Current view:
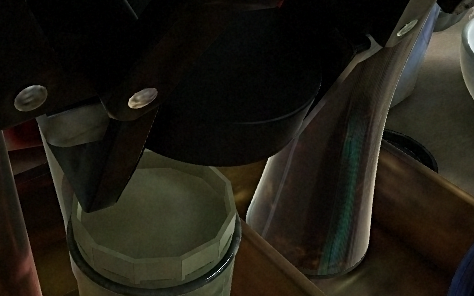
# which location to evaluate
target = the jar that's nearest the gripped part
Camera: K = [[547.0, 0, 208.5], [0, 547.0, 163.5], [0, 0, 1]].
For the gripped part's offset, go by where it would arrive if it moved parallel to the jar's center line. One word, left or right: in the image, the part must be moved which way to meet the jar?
left
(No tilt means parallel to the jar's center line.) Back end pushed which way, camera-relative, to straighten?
Away from the camera.
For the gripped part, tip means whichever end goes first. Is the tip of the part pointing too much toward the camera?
No
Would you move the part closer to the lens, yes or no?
No
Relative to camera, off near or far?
Near
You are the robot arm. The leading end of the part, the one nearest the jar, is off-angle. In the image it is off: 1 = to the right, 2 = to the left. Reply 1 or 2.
2
